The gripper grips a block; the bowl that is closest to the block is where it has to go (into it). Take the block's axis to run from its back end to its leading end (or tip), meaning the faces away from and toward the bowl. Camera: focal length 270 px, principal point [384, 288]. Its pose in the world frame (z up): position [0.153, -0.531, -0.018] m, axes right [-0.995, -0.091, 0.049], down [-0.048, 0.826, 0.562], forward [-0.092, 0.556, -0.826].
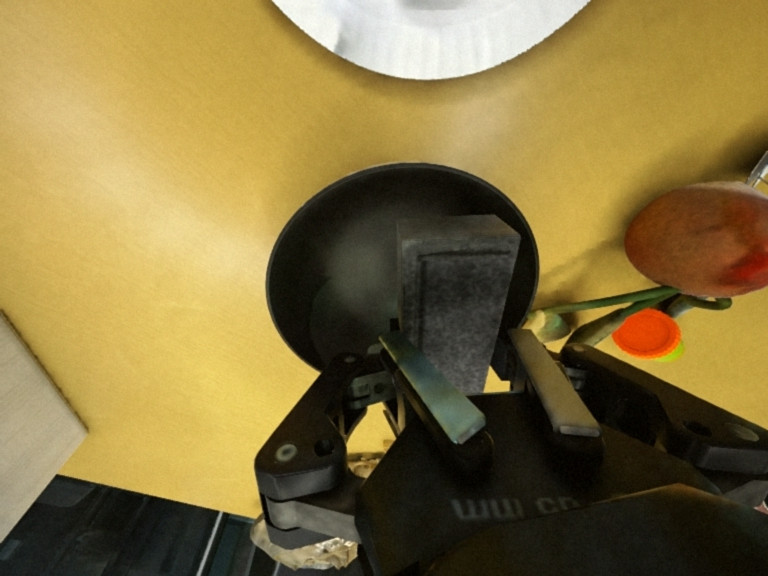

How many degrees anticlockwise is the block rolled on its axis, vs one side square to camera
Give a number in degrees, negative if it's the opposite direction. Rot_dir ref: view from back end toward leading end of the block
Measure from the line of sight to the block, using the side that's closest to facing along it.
-18

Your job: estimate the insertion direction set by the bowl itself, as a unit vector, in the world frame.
[0.00, 0.00, -1.00]

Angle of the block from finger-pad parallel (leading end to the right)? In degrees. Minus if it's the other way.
0

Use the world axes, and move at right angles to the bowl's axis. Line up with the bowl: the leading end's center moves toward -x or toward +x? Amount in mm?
+x, 21 mm

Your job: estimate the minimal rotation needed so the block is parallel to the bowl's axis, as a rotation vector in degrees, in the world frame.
[-2, -2, 0]

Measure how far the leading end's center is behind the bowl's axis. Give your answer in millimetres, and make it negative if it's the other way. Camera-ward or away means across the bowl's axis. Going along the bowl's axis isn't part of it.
7

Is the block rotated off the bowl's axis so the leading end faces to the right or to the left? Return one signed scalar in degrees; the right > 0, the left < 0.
1

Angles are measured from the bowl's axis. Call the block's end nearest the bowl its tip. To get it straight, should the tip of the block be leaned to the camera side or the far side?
Lean it 3° to the camera side.

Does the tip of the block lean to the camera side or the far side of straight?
It leans to the far side, by 3°.

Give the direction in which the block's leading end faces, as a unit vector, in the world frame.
[-0.03, 0.04, -1.00]
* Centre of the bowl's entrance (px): [403, 307]
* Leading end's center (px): [437, 314]
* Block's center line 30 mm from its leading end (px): [448, 349]
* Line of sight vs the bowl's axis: 39°
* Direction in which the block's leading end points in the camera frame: [-0.03, -0.52, 0.85]
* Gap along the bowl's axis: 7 mm
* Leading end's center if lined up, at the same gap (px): [404, 314]
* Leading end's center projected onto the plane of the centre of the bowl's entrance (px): [435, 308]
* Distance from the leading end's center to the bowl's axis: 21 mm
